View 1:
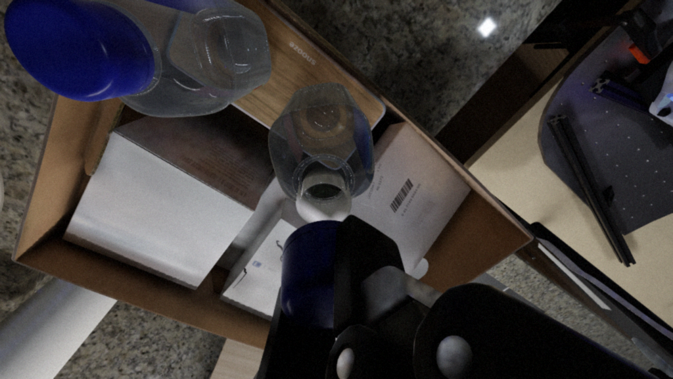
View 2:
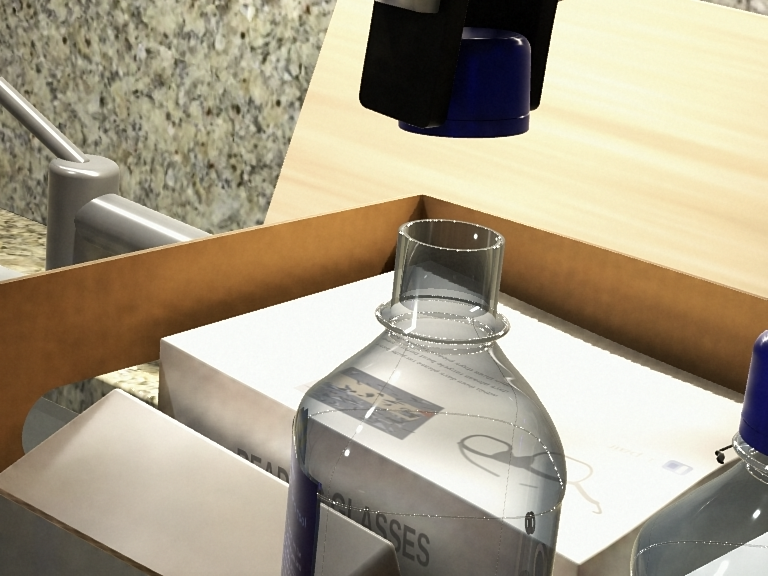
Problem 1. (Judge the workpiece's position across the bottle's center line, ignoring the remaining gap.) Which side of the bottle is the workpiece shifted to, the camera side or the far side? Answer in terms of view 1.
The far side, 4.0 mm.
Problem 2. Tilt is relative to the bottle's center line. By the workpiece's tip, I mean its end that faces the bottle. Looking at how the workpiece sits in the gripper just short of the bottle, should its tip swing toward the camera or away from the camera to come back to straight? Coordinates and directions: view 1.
Its tip should swing 4.9° away from the camera.
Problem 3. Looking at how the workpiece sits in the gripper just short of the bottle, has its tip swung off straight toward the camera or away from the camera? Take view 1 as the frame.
Its tip has swung 4.9° toward the camera.
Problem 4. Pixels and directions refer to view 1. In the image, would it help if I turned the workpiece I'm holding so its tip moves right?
Yes
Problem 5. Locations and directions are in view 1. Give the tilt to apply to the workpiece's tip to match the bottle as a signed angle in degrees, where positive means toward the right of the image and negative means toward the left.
+4.7°
